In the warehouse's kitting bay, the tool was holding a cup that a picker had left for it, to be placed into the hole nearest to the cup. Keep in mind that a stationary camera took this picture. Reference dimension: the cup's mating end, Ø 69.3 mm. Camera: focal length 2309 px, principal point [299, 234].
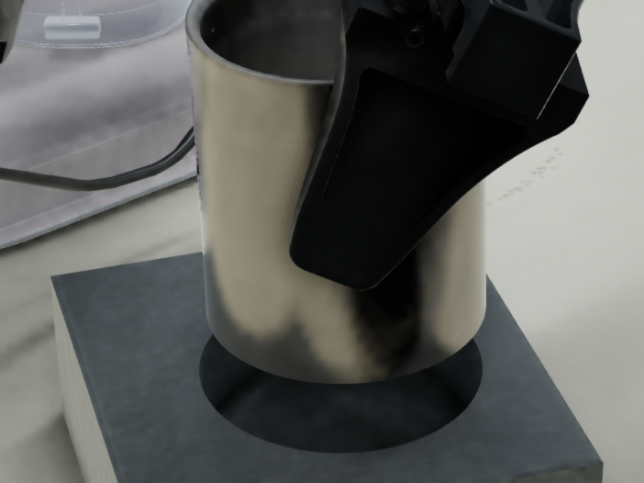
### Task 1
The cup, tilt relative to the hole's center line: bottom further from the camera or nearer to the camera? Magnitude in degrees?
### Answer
1° nearer
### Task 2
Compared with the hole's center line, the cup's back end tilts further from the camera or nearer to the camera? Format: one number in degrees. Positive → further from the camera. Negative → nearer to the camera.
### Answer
1
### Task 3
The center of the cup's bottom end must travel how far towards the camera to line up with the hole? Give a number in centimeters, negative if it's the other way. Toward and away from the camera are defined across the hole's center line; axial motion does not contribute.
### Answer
0.65
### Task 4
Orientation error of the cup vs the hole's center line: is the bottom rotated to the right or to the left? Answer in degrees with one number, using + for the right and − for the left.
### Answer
1
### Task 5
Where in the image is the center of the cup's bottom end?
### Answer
[345, 303]
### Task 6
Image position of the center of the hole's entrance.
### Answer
[340, 365]
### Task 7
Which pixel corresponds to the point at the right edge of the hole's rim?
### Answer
[482, 364]
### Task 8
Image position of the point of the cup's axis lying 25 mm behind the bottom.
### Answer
[343, 216]
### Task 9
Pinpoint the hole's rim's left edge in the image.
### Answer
[199, 366]
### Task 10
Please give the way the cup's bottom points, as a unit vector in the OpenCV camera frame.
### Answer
[0.04, 0.85, 0.52]
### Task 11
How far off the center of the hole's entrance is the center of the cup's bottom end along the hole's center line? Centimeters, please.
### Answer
1.43 cm
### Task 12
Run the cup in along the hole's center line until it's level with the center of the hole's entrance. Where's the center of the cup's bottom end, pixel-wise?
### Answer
[346, 350]
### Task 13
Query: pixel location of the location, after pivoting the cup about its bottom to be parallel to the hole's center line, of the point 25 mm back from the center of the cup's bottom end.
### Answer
[345, 217]
